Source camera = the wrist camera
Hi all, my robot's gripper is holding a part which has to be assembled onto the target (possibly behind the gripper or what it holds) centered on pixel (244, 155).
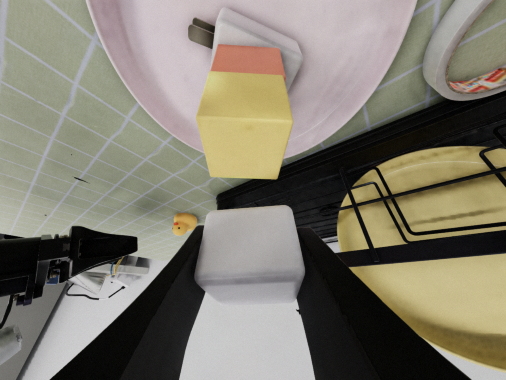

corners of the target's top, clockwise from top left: (193, 116), (294, 121), (277, 180), (210, 178)
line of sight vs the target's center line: 45°
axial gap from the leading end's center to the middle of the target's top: 0.024 m
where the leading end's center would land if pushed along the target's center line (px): (252, 185)
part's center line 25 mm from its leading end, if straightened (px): (252, 292)

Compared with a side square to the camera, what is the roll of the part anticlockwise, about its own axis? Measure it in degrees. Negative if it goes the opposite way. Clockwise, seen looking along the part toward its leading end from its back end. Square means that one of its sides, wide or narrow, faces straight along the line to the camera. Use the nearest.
5

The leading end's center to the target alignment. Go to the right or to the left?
left

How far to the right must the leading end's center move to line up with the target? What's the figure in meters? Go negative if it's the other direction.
-0.004

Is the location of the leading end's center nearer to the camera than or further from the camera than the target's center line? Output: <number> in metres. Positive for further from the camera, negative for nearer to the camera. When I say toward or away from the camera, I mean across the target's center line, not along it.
0.022

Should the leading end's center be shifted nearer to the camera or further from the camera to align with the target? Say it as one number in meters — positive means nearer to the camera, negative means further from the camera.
0.022

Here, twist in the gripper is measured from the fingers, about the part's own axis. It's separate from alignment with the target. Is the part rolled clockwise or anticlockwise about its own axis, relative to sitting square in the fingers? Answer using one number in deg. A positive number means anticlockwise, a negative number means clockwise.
8

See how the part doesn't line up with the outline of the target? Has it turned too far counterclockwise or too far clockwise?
counterclockwise

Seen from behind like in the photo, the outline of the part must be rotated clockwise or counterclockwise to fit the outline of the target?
clockwise

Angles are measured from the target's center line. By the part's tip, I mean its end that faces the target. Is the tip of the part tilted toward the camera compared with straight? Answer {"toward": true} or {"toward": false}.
{"toward": false}
